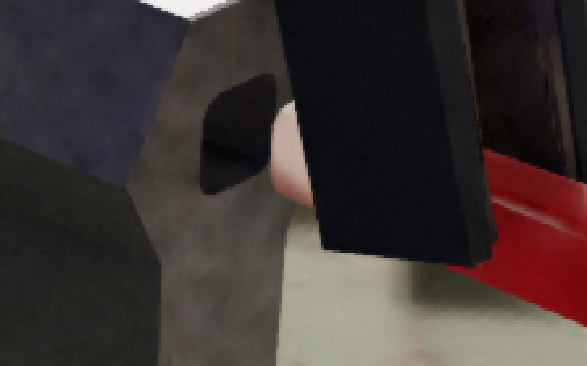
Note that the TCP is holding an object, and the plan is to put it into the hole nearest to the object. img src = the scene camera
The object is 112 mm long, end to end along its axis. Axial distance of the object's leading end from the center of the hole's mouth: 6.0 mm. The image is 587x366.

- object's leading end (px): (284, 140)
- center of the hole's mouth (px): (238, 134)
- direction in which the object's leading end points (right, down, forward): [-0.79, -0.30, 0.54]
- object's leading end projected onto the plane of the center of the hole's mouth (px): (249, 126)
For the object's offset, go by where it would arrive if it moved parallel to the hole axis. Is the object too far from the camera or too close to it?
Too far from the camera, by 2 mm.
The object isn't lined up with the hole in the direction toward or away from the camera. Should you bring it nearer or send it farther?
Nearer
